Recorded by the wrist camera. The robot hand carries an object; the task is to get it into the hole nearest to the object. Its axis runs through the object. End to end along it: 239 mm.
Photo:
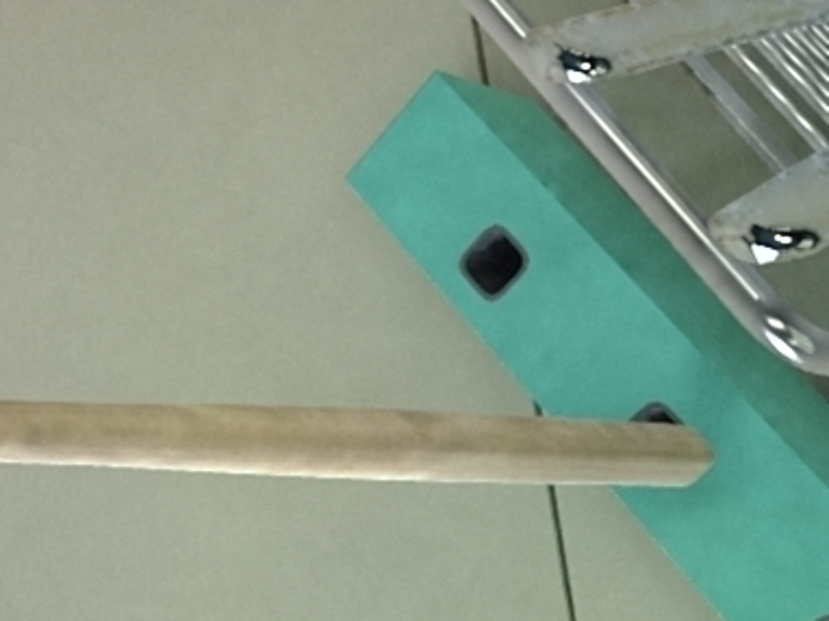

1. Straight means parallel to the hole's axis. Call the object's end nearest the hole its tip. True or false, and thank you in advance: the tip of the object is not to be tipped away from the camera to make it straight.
False

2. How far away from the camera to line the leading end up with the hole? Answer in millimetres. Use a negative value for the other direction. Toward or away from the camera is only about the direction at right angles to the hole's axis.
8.5

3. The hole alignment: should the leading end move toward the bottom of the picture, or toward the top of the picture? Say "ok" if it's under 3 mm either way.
ok

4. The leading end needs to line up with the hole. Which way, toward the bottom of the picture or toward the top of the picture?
up
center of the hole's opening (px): (654, 442)
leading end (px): (687, 455)
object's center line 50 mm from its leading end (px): (535, 450)
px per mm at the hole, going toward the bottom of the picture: 5.7
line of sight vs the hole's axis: 24°
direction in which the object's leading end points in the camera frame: [0.73, 0.02, 0.68]
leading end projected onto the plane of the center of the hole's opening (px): (701, 456)
